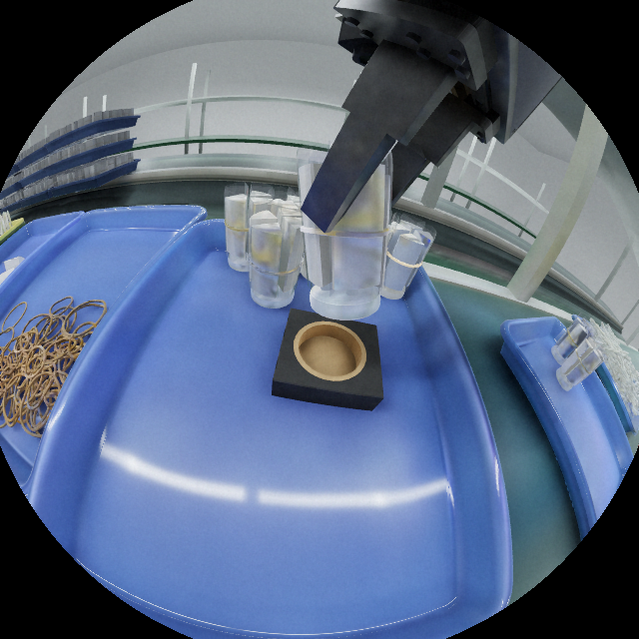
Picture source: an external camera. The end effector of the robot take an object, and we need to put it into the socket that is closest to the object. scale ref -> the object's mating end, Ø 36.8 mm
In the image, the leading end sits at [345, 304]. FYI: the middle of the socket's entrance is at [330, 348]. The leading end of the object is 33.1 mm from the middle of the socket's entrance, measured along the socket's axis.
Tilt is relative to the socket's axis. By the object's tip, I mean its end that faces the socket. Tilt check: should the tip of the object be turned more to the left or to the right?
left

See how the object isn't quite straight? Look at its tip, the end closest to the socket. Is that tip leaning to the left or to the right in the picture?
Right

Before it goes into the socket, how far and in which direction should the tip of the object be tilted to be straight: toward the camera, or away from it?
11° away from the camera

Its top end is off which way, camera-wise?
Away from the camera.

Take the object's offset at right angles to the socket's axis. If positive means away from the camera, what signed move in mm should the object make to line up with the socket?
-3.6 mm

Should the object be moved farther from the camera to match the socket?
No
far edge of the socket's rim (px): [338, 327]
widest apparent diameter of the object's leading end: 69 px
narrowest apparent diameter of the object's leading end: 30 px
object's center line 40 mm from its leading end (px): [345, 227]
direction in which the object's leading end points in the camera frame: [0.04, 0.87, 0.49]
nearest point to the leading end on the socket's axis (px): [345, 309]
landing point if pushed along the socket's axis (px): [331, 343]
